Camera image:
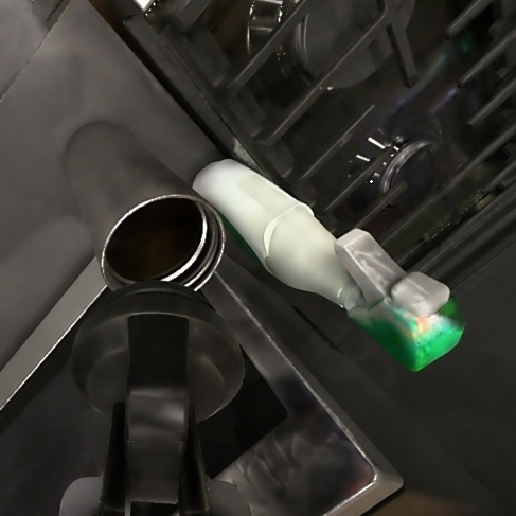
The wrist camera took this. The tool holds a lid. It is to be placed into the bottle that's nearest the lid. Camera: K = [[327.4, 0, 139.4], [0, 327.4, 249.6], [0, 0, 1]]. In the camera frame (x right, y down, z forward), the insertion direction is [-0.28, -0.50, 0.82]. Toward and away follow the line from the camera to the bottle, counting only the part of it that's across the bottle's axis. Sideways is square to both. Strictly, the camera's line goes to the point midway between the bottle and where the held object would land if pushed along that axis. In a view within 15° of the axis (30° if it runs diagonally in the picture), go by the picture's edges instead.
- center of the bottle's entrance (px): [165, 256]
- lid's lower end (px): [155, 327]
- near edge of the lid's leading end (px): [130, 281]
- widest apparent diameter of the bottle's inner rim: 126 px
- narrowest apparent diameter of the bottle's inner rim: 98 px
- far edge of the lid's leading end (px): [176, 365]
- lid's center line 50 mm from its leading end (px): [154, 423]
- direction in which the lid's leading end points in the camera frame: [0.05, -0.52, 0.85]
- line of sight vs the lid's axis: 45°
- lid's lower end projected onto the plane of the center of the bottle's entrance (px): [138, 290]
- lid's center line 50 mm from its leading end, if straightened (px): [197, 418]
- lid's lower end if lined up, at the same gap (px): [188, 289]
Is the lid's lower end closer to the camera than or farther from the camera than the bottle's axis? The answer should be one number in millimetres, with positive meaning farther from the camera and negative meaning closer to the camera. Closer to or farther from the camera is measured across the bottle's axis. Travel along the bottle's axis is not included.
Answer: 12.5
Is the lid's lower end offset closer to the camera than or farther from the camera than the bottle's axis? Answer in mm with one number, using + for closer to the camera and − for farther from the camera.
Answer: -12.5
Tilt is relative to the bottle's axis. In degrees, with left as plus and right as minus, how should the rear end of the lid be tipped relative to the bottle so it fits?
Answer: -18°
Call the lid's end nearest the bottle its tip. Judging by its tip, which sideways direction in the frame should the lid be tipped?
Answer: Left
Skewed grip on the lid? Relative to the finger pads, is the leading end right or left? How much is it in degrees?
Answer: right, 1°
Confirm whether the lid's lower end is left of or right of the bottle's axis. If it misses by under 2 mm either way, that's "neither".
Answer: left
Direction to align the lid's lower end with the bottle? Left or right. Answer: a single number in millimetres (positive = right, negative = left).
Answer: 23.3
